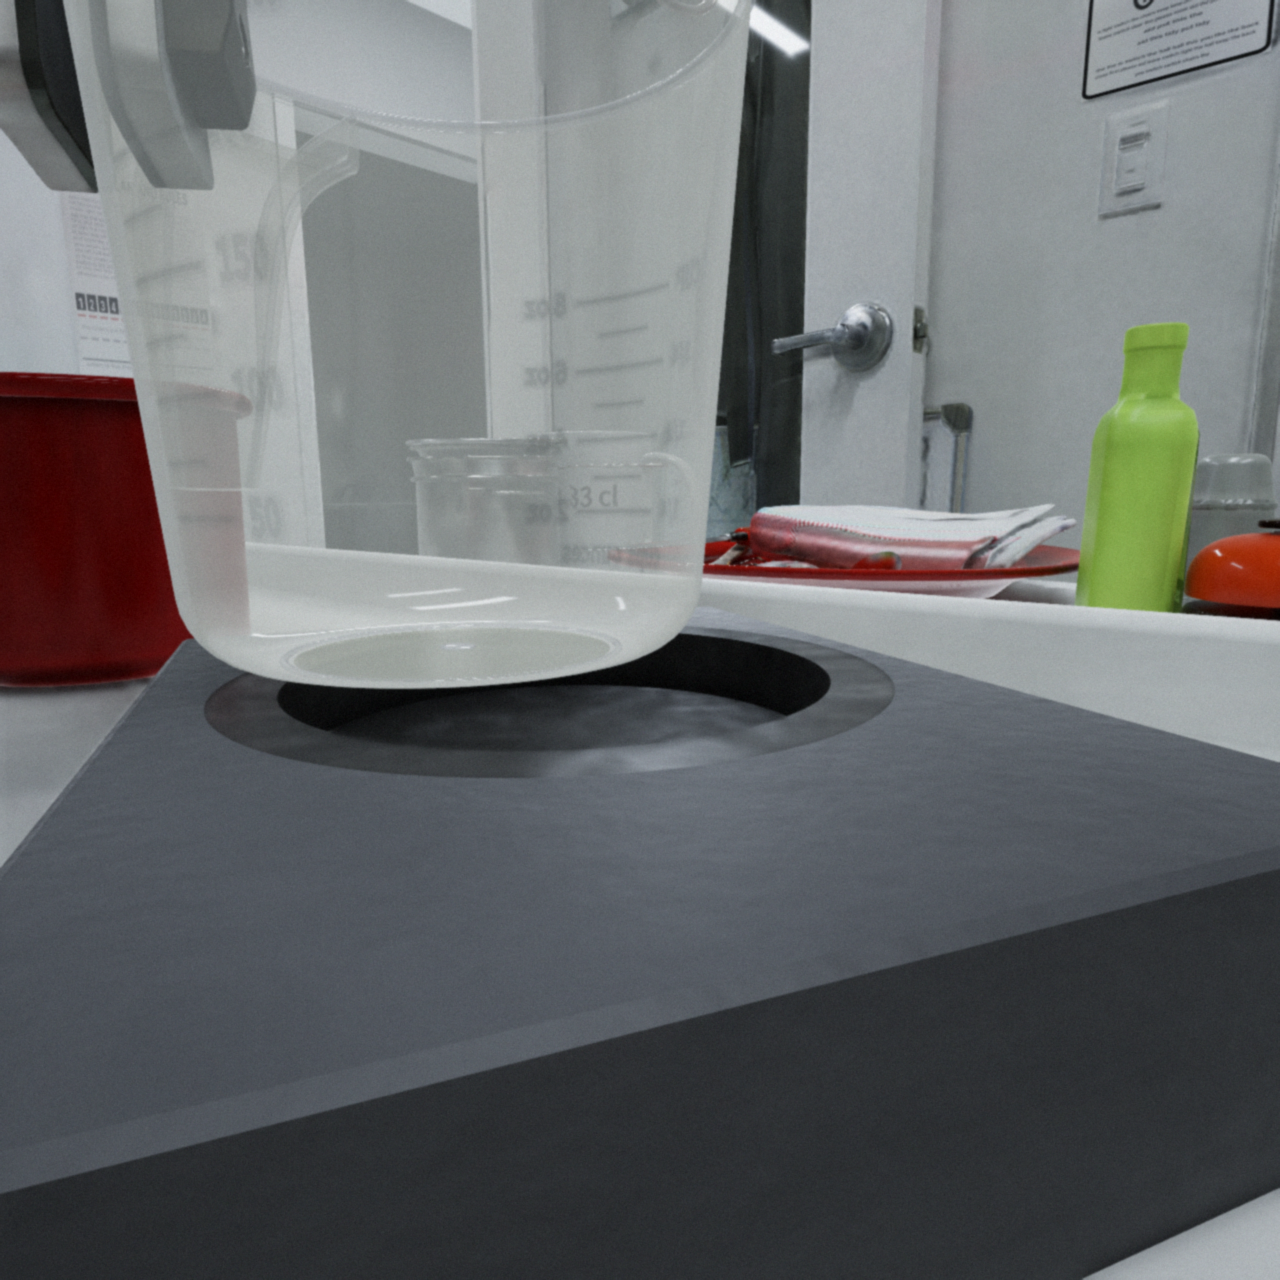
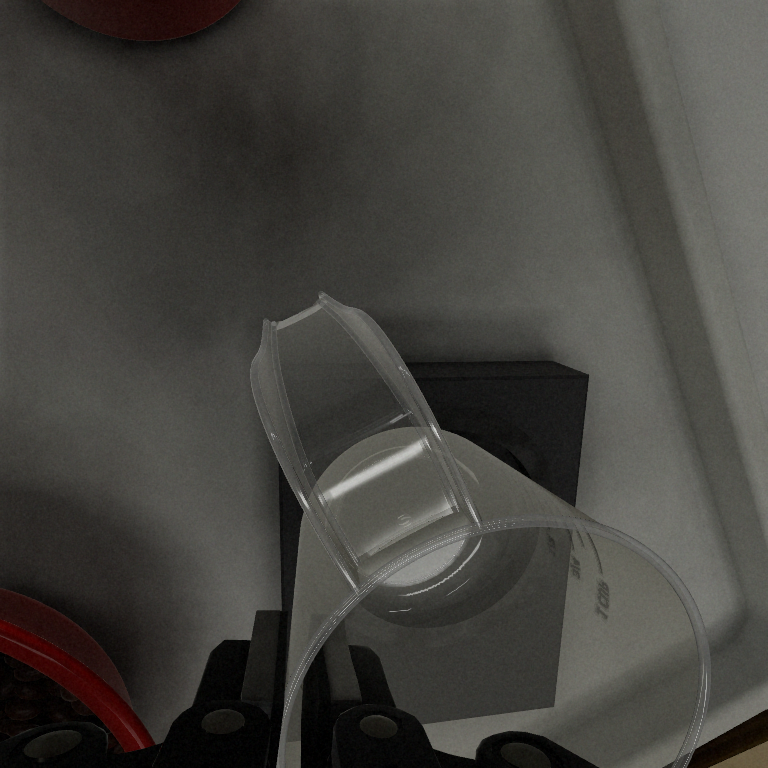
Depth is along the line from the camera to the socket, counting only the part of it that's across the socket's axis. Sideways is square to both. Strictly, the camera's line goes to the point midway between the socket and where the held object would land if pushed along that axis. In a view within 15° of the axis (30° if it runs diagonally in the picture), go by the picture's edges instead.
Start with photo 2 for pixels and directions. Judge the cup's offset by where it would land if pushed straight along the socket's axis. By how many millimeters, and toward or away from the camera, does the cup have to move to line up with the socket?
12.3 mm away from the camera.

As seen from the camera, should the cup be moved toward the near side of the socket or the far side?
far

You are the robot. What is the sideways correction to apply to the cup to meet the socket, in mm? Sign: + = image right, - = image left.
+8.3 mm

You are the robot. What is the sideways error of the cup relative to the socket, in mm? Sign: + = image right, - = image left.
-8.3 mm
